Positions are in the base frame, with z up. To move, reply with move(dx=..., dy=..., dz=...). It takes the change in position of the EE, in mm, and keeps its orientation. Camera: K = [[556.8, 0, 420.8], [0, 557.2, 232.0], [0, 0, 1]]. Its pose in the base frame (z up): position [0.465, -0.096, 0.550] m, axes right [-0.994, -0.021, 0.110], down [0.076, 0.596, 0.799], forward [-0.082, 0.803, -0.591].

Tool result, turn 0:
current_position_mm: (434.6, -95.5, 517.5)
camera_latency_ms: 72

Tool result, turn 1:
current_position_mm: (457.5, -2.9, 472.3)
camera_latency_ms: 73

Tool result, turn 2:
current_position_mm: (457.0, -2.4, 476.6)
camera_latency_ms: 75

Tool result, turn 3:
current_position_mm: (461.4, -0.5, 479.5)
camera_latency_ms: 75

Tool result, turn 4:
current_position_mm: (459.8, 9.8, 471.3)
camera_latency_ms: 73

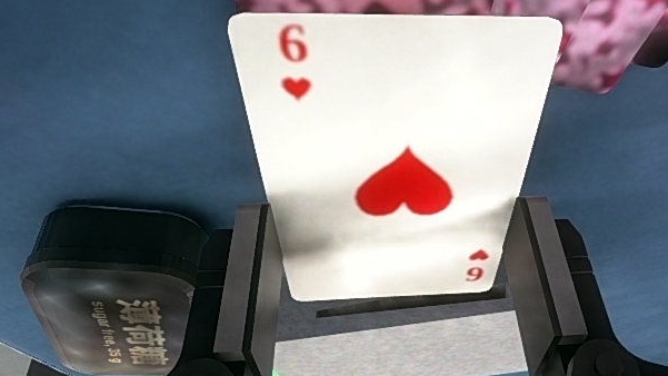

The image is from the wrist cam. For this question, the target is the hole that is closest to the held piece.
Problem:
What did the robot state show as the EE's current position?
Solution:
(459.8, 9.8, 471.3)

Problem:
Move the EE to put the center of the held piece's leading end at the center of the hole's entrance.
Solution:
move(dx=-5.7, dy=15.3, dz=-6.5)

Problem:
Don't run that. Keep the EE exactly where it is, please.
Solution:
move(dx=0.0, dy=0.0, dz=0.0)

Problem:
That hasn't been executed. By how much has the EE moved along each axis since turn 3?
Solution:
(-1.6, 10.3, -8.2)
